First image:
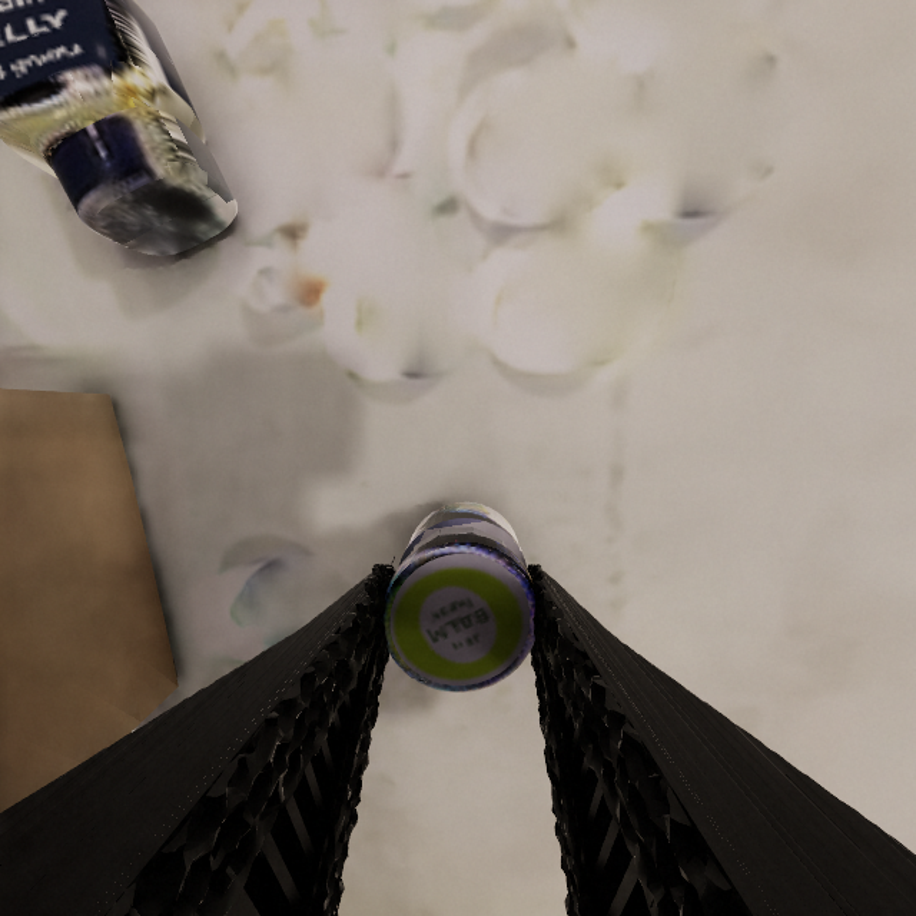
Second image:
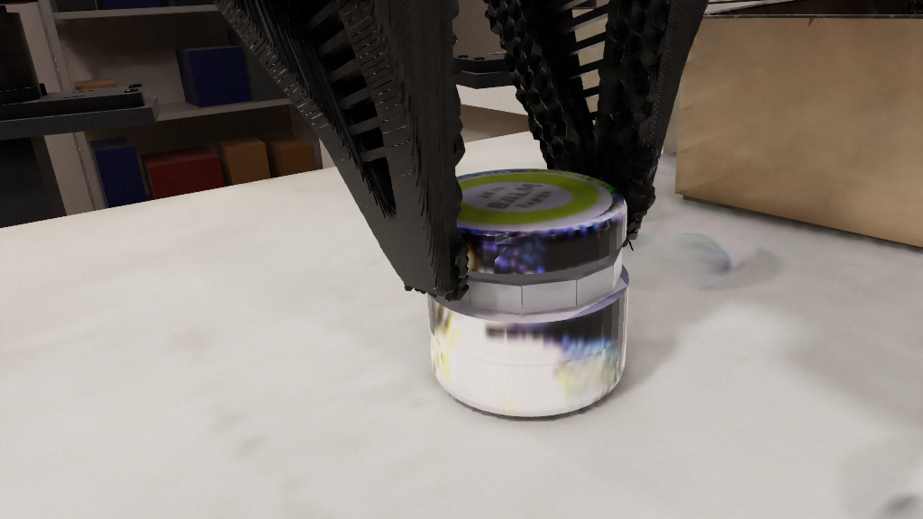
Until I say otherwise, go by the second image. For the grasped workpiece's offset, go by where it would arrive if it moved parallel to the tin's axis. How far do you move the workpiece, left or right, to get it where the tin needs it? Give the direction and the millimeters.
1.4 mm right

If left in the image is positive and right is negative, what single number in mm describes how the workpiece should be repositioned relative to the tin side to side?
-1.4 mm

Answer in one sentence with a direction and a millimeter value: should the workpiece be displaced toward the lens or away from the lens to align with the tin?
It should be displaced 2.1 mm toward the lens.

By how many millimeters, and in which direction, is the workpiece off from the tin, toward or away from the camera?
2.1 mm away from the camera

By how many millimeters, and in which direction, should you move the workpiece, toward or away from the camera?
2.1 mm toward the camera
